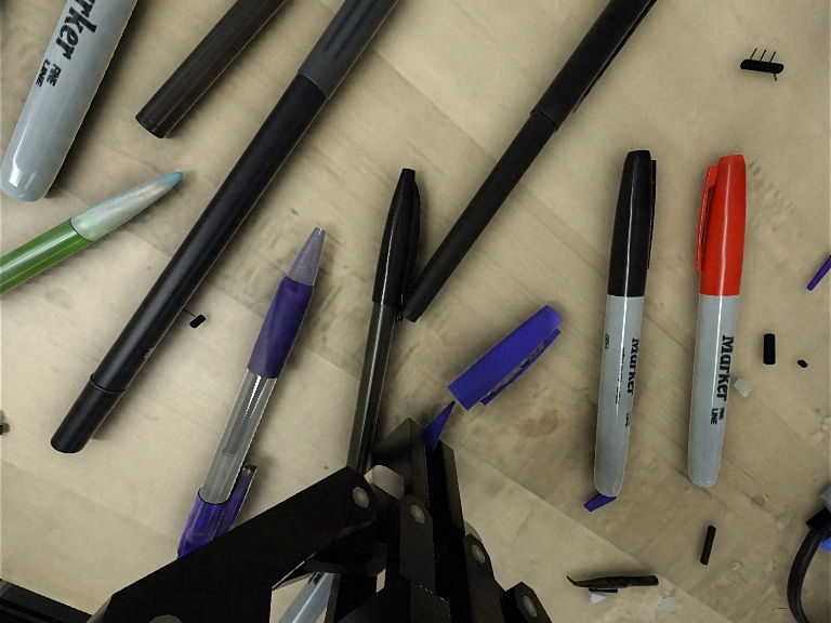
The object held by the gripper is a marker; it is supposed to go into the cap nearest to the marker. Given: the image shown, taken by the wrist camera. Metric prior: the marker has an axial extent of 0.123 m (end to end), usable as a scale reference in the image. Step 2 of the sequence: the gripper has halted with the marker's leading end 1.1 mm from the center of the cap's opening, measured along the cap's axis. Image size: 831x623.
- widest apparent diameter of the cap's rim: 26 px
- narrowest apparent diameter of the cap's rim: 0 px
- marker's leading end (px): (454, 400)
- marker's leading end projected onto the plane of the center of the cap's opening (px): (456, 398)
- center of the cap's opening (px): (456, 399)
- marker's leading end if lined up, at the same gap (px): (454, 401)
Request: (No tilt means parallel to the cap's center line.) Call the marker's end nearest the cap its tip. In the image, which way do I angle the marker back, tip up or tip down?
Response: Tip down
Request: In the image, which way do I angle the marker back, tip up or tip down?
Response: Tip down
